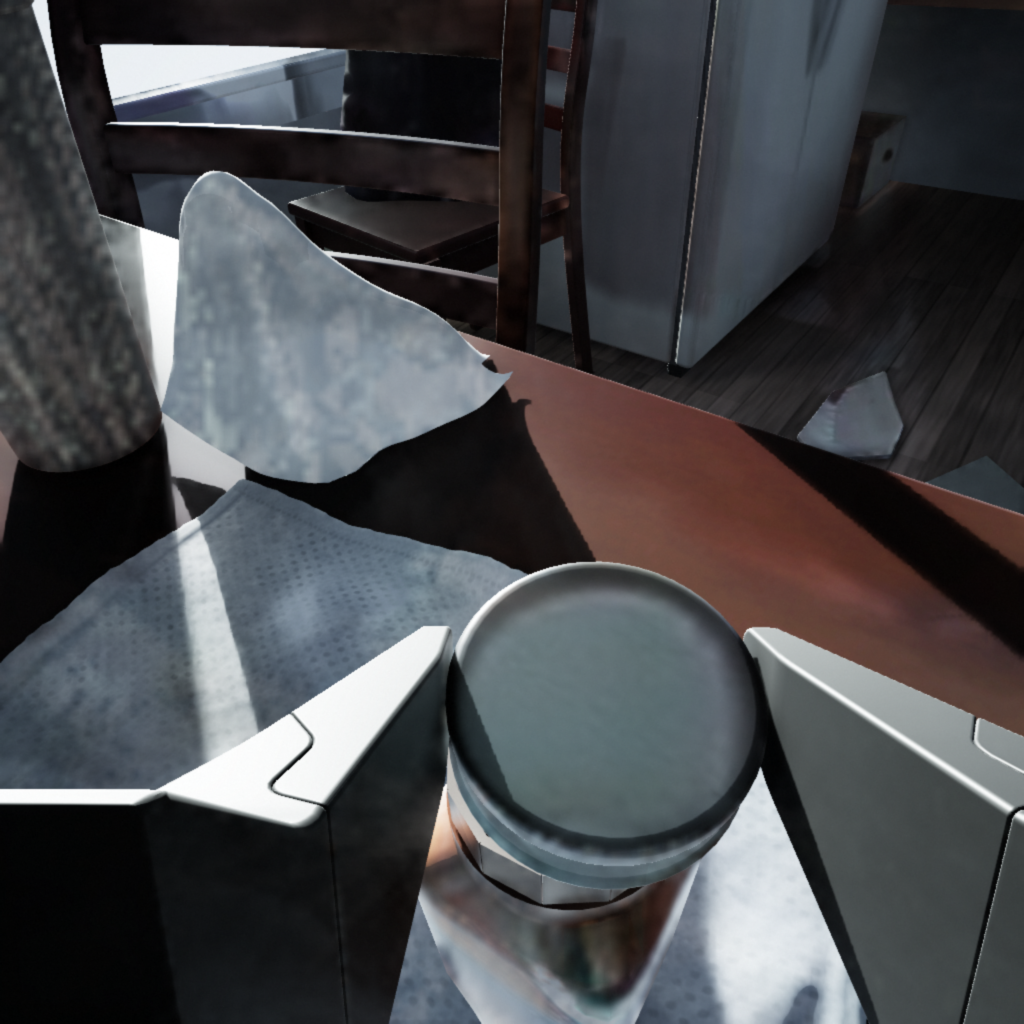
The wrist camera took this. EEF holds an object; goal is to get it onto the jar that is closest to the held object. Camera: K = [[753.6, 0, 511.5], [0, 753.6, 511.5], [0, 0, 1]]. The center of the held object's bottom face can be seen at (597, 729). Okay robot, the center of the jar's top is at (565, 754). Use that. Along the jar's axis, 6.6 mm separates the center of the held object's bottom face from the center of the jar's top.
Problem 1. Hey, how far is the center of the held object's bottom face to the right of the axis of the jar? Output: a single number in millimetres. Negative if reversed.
4.3
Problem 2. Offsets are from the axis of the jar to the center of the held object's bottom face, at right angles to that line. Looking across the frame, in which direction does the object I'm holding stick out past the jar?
To the right.
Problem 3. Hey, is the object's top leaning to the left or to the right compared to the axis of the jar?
right
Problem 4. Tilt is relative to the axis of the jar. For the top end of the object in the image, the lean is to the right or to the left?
right
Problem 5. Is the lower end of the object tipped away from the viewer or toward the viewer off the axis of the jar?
away
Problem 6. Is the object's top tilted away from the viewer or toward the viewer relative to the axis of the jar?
toward
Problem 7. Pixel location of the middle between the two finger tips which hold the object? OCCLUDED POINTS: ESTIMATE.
(582, 663)
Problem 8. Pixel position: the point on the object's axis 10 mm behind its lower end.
(603, 696)
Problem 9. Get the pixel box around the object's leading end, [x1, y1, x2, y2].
[448, 606, 748, 890]
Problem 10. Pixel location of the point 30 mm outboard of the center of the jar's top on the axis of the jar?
(569, 618)
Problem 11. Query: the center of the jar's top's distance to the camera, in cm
11.8 cm
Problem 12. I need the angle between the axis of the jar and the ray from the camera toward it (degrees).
32°
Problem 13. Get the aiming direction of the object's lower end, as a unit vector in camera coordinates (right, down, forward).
[0.00, 0.66, 0.75]
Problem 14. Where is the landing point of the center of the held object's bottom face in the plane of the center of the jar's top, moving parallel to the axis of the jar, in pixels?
(595, 755)
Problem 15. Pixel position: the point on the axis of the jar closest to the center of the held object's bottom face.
(566, 728)
